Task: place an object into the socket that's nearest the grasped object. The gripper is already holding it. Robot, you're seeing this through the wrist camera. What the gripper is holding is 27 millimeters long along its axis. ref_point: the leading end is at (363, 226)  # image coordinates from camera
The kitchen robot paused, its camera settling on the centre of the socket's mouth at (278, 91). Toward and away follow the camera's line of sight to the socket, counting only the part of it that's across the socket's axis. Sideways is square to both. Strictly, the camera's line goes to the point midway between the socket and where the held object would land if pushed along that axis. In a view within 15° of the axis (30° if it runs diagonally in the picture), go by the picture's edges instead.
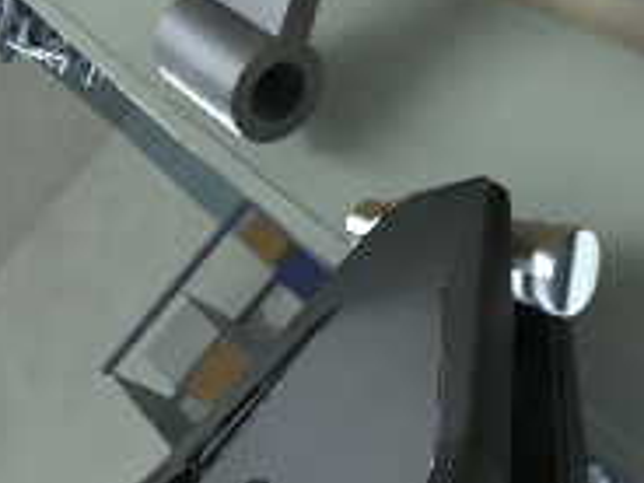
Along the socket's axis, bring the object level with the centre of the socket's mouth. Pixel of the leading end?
(227, 124)
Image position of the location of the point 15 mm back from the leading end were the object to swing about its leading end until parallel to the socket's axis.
(460, 295)
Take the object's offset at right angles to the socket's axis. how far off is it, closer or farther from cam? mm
closer, 4.0 mm
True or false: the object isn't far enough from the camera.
True
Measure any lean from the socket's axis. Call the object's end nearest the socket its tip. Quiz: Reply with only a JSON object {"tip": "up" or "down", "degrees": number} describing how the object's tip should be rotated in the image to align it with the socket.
{"tip": "up", "degrees": 18}
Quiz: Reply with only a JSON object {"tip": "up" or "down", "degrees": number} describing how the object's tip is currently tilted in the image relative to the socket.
{"tip": "down", "degrees": 18}
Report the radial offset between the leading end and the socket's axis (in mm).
8.2
